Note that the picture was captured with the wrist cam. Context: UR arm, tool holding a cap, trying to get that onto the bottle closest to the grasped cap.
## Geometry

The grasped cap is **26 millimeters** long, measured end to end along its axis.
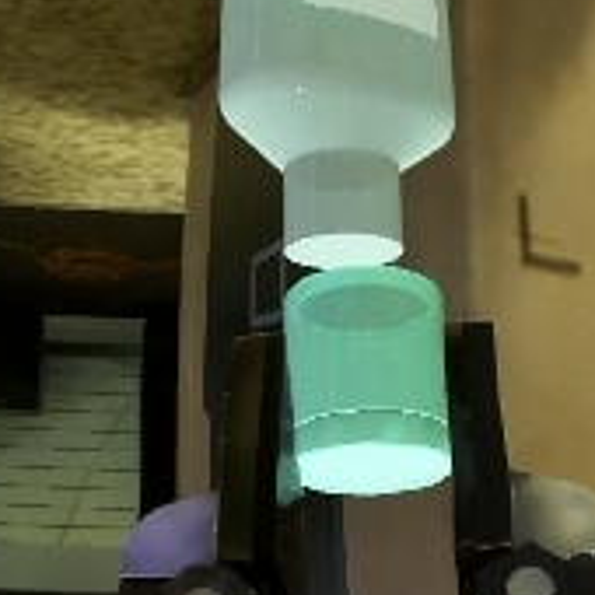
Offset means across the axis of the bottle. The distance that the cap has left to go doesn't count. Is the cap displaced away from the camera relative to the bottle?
No
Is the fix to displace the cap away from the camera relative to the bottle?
Yes
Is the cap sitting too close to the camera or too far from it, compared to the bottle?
Too close
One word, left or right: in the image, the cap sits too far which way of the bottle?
right
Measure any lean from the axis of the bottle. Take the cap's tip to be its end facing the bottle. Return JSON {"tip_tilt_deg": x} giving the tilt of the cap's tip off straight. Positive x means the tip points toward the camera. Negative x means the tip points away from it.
{"tip_tilt_deg": -12}
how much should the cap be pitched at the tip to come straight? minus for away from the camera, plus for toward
+12°
